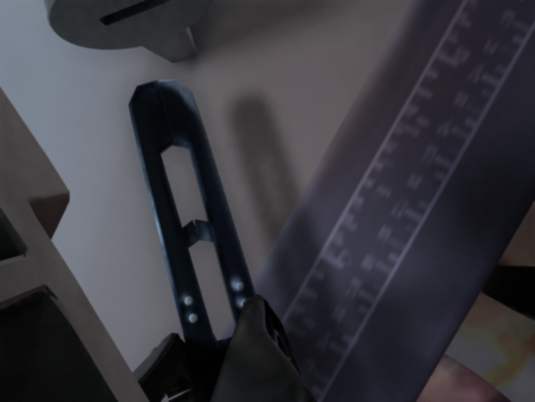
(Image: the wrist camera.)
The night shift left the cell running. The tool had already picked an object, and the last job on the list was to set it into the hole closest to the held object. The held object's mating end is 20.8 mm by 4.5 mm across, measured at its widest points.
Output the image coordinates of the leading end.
(155, 82)
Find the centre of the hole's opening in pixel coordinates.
(135, 9)
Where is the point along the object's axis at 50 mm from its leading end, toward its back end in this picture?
(198, 235)
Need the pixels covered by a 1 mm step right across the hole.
3.4
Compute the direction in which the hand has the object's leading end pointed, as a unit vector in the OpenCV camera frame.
[-0.29, -0.94, 0.19]
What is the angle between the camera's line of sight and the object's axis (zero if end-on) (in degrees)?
65.9°
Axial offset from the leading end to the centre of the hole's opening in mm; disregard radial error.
17.4 mm
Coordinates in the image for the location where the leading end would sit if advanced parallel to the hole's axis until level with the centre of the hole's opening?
(141, 32)
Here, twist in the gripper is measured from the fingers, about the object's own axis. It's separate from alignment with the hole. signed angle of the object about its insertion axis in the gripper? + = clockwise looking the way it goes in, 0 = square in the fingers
+27.0°
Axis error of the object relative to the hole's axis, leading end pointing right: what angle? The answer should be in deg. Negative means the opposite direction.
-0.5
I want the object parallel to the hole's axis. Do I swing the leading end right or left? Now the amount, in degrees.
Right, 0.5°
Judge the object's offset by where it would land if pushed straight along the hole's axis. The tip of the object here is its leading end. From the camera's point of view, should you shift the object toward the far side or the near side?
The near side
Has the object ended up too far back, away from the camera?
Yes
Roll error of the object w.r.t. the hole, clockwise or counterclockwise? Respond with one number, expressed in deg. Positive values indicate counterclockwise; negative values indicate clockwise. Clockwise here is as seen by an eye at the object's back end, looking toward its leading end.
-25.4
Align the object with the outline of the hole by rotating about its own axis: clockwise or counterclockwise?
Counterclockwise
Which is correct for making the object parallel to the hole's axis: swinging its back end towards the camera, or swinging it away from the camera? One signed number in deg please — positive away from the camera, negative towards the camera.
1.8
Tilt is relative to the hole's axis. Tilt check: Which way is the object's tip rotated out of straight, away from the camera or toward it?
The tip is rotated 1.8° away from the camera.
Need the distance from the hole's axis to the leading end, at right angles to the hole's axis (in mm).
14.6 mm
